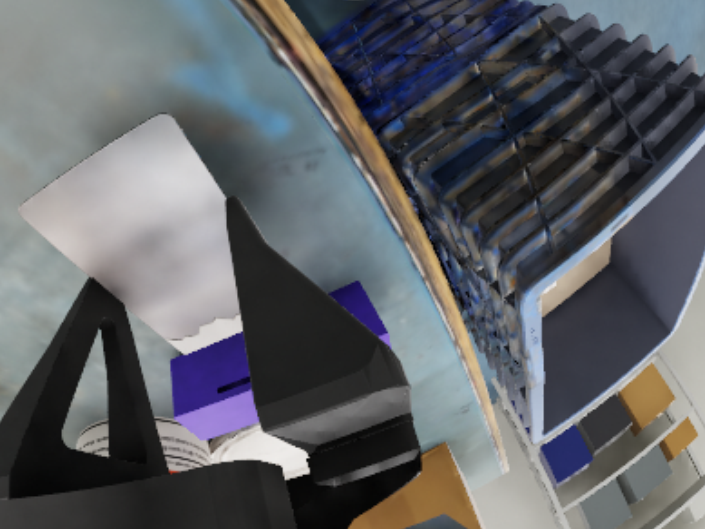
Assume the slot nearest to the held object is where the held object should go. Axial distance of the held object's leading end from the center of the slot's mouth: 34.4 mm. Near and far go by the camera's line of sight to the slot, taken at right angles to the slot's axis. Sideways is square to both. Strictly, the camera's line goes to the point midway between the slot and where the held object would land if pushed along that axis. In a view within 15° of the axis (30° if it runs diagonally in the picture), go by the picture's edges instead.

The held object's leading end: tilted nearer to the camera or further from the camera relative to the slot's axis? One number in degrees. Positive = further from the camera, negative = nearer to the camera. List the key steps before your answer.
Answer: If it were straight, the held object would be seen about 44° from end-on
It's seen about 38° from end-on
Its rear end leans 44 - 38 = 6° nearer to the camera, so its leading end points further from the camera
Final answer: +6
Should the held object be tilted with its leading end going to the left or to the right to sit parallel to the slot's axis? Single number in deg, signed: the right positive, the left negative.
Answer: -5
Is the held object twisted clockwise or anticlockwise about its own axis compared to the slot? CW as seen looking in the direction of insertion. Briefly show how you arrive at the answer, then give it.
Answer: Across its leading end, its midline runs from (184, 353) to (294, 307)
Matched to the slot, that would run from (184, 355) to (293, 305)
So it's rolled about 2° clockwise
Final answer: clockwise
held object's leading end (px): (237, 331)
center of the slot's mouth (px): (267, 372)
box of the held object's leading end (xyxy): [184, 305, 294, 355]
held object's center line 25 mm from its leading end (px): (208, 300)
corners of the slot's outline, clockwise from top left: (216, 388), (318, 347), (320, 353), (217, 394)
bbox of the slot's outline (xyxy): [216, 347, 320, 394]
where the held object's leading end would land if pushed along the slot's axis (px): (266, 373)
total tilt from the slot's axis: 8 degrees
